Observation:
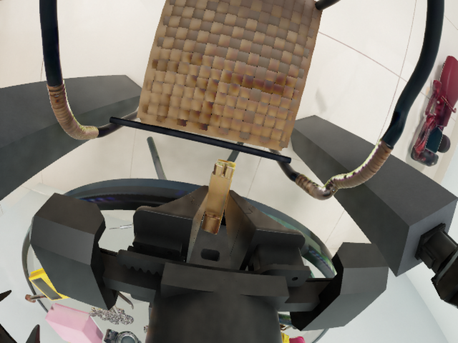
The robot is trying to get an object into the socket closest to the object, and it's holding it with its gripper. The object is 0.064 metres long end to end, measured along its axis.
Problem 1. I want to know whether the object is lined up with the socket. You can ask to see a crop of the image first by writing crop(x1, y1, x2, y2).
crop(110, 170, 240, 300)
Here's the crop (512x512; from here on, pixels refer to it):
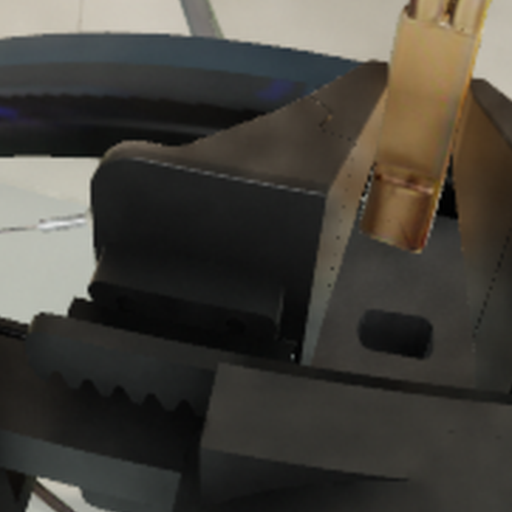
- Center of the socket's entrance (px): (395, 333)
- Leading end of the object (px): (394, 232)
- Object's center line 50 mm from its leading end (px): (440, 38)
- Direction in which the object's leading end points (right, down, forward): [-0.22, 0.86, 0.46]
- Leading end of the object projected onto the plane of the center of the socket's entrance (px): (370, 332)

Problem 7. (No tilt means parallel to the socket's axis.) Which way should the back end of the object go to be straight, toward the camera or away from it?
Away from the camera, by 5.0°.

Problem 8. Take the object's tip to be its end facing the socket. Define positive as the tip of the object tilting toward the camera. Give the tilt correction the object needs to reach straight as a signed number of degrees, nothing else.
5.0

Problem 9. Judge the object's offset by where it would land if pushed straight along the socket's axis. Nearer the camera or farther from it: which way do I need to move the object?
Farther from it.

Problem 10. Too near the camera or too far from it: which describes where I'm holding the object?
Too near the camera.

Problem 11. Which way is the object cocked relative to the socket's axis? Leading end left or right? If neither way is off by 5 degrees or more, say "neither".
neither

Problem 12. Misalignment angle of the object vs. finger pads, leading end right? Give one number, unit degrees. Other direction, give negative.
-0.1
